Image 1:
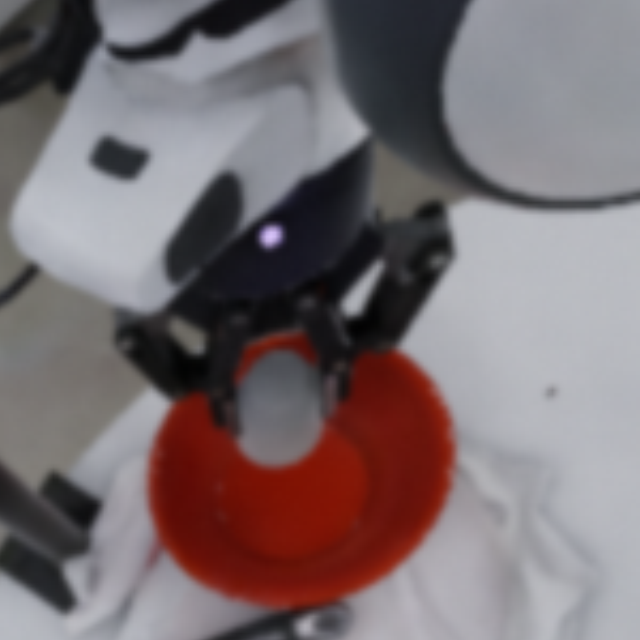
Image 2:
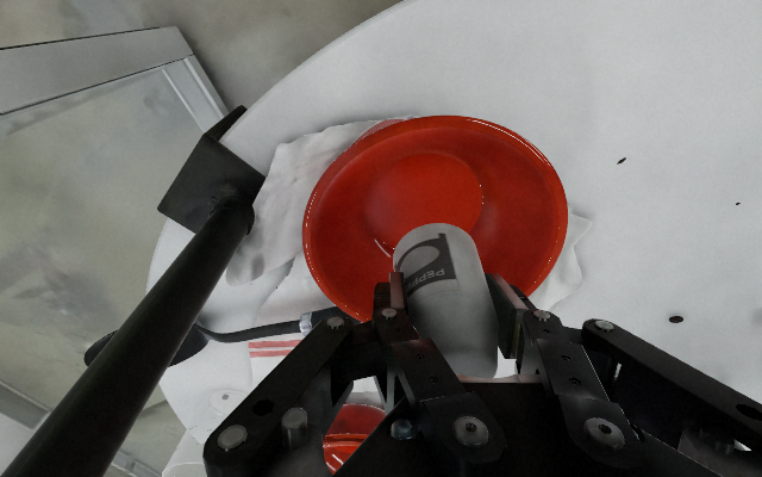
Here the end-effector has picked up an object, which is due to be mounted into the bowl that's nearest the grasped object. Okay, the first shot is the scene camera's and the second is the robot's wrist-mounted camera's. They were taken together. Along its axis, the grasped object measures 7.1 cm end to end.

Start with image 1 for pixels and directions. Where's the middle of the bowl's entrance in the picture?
(290, 468)
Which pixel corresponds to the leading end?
(278, 427)
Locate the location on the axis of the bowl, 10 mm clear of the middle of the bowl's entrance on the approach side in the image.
(290, 463)
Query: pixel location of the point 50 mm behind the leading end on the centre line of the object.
(277, 393)
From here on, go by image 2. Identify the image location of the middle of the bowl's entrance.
(432, 249)
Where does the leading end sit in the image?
(434, 258)
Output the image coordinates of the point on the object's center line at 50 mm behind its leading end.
(450, 330)
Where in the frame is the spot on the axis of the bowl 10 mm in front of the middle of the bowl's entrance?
(434, 258)
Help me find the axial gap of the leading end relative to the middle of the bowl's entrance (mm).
30.2 mm
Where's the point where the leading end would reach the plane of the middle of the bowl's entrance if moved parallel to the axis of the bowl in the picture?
(428, 228)
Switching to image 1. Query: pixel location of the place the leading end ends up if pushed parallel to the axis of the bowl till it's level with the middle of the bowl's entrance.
(279, 443)
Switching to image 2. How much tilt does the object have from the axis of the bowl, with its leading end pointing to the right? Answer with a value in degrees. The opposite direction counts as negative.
-1
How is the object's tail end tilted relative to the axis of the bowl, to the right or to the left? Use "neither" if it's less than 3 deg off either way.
neither
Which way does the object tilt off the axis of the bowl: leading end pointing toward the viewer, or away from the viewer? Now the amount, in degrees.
away, 1 deg
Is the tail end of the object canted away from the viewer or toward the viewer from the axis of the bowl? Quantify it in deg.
toward, 1 deg
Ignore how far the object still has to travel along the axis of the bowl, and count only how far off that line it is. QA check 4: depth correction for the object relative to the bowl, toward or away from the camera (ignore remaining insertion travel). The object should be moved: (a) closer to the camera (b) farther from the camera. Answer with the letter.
b
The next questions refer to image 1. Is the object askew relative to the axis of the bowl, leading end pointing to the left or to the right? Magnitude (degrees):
0 deg
